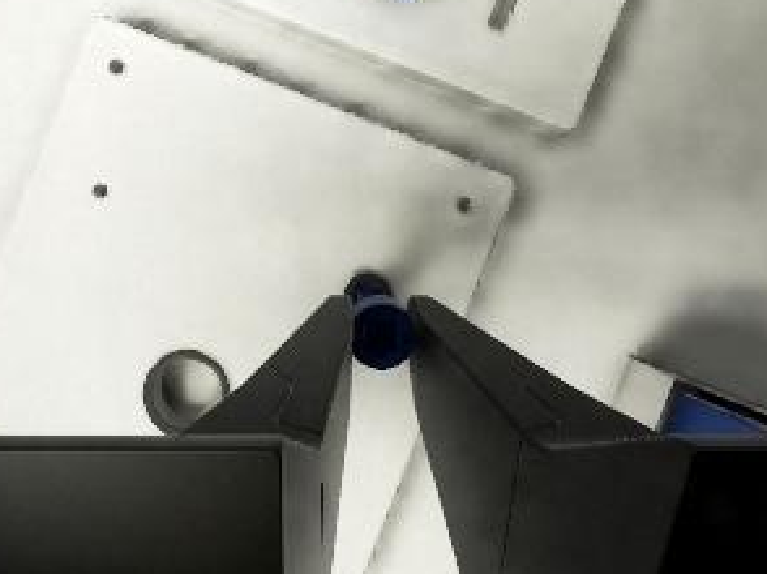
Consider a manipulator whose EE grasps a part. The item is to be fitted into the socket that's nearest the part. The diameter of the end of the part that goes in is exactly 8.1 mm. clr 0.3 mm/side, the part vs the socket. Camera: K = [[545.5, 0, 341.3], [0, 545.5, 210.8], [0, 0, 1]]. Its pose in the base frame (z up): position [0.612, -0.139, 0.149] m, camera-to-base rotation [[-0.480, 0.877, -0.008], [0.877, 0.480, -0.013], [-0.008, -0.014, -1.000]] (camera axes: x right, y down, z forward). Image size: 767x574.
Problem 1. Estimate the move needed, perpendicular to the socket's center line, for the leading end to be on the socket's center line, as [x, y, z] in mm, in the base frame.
[-0.4, -1.2, 0.0]
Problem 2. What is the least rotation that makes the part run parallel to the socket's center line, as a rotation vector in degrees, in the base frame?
[3, -3, 0]
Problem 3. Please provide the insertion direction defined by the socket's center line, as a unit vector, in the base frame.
[0.00, 0.00, -1.00]
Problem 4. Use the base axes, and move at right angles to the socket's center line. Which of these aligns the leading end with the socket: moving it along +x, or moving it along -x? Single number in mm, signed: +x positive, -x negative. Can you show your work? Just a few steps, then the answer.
Move right ≈ -0.8 mm, along [-0.48, 0.88, 0.00]
Move down in the image ≈ -0.9 mm, along [0.88, 0.48, 0.00]
x: -0.8 × -0.48 + -0.9 × 0.88 = -0.4 mm
Final answer: -0.4
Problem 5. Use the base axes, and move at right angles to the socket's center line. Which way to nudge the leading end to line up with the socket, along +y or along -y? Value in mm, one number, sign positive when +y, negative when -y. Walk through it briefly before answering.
Move right ≈ -0.8 mm, along [-0.48, 0.88, 0.00]
Move down in the image ≈ -0.9 mm, along [0.88, 0.48, 0.00]
y: -0.8 × 0.88 + -0.9 × 0.48 = -1.1 mm
Final answer: -1.1
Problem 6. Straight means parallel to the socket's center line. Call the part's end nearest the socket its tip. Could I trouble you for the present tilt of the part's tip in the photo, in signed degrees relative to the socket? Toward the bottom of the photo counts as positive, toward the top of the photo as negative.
-4°
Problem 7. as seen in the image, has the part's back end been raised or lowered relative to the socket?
it's been lowered.
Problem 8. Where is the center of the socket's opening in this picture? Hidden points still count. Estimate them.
(368, 297)
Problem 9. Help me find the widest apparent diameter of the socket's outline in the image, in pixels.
37 px
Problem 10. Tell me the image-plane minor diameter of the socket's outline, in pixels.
36 px
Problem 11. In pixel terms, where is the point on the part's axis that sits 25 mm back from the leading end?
(380, 332)
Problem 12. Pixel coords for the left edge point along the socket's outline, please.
(349, 297)
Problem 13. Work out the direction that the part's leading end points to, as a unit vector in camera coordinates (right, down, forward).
[-0.01, -0.06, 1.00]
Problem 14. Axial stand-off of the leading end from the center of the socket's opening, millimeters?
Unclear when looking along the axis: roughly 0 to 10 mm. A side view would settle it.
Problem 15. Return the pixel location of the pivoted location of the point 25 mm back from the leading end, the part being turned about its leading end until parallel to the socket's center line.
(378, 322)
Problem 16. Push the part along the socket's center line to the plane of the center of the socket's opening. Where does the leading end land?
(371, 301)
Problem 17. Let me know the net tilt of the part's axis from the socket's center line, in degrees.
5 deg
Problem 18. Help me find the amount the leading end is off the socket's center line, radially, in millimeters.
1.3 mm
